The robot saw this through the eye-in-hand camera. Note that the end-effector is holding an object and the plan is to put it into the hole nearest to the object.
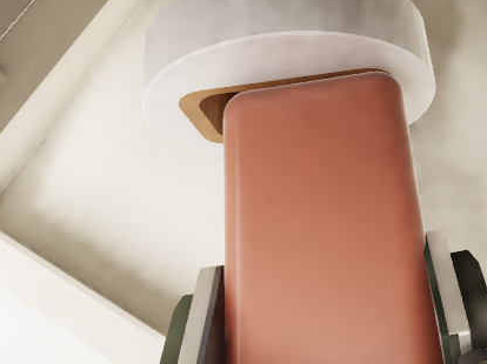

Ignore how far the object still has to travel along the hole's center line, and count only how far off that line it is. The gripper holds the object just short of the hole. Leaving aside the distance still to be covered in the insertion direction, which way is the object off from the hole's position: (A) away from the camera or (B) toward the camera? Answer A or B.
B

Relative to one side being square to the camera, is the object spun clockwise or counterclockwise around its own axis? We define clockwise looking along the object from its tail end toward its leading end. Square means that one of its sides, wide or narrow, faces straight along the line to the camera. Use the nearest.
Counterclockwise

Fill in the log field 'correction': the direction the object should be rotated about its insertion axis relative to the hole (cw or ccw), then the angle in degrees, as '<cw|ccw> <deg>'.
cw 3

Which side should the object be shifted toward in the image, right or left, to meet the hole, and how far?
Left, 8.3 mm

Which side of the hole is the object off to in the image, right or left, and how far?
Right, 8.3 mm

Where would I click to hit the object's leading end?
(316, 96)

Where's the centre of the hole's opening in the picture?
(292, 110)

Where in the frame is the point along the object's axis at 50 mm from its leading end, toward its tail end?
(329, 255)

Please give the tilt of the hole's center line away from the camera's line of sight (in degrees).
65°

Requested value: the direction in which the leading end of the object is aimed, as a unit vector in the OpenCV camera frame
[-0.09, -0.89, 0.45]

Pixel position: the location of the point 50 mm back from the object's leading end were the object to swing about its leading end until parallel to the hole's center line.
(331, 254)
